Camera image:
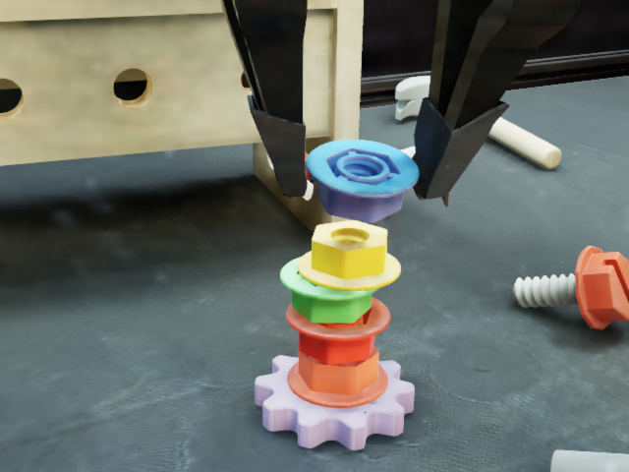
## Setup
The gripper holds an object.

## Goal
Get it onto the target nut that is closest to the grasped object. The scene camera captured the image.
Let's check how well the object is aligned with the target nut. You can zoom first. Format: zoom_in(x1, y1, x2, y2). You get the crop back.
zoom_in(290, 120, 480, 310)
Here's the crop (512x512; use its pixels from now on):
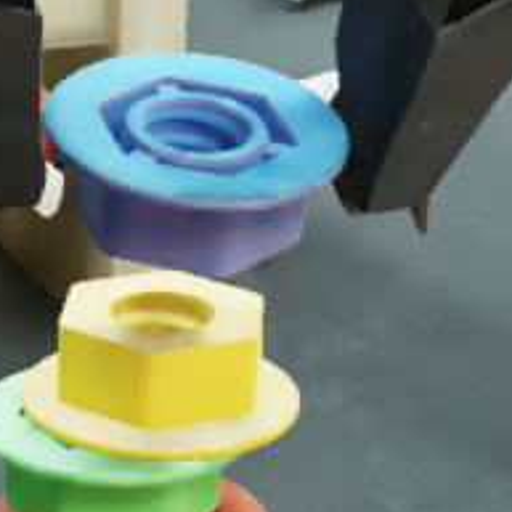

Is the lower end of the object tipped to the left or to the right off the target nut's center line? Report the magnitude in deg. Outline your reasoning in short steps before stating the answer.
Lower end at (184, 217)
10 mm back along its center line: (194, 141)
If it were straight, that would be at (187, 135)
The difference has a component of 7.0 px to the right
At about 8.8 px/mm, that's 7.0 / 8.8 = 0.8 mm
Its back end leans asin(0.8 / 10) = 5° that way, so its lower end points to the left
Answer: 5 degrees left

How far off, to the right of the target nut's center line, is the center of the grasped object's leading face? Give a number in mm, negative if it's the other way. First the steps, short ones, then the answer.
Lower end at (184, 217), target nut at (162, 309)
Gap along the axis ≈ 15.3 mm
Pushed straight on, it lands at (180, 339)
Its miss has a component of 18.9 px to the right
Scale that way ≈ 8.36 px/mm
Offset = 18.9 / 8.36 = 2.3 mm
Answer: +2.3

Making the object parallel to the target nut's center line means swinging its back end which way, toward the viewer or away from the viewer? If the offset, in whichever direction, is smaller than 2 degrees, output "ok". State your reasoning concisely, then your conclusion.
If it were straight, the object would be seen about 70° from end-on
It's seen about 60° from end-on
Its back end leans 70 - 60 = 10° toward the viewer, so its lower end points away from the viewer
Answer: Away

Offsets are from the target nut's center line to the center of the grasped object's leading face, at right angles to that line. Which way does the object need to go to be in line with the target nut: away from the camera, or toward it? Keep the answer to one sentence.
It needs to go away from the camera.
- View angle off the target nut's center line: 68 degrees
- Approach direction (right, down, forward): [-0.02, 0.93, 0.38]
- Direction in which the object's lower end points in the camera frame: [-0.09, 0.84, 0.54]
